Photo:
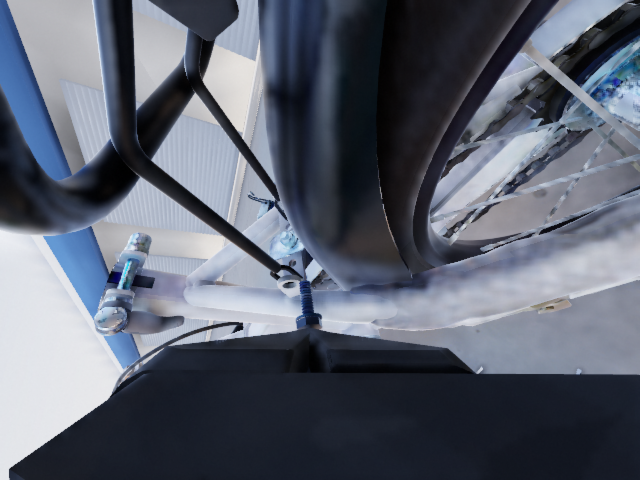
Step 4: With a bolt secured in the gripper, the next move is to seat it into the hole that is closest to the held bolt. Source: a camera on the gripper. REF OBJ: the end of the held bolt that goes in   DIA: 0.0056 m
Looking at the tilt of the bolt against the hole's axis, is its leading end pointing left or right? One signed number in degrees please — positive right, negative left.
0
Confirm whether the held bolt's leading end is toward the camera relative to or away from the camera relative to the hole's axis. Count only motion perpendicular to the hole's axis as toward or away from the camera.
toward
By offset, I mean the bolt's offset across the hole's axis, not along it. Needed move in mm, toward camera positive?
-5.1 mm
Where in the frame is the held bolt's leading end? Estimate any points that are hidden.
[304, 283]
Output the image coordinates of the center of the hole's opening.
[289, 285]
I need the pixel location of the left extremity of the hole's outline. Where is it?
[282, 286]
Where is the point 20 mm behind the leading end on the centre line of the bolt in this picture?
[309, 324]
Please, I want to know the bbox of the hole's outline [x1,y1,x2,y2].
[282, 281, 296, 288]
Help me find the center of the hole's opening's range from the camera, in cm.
12.2 cm
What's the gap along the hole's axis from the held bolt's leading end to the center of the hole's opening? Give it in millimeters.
2.3 mm
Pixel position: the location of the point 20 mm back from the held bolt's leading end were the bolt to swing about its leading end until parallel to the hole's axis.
[309, 324]
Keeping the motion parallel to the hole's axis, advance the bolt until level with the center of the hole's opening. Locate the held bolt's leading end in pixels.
[304, 278]
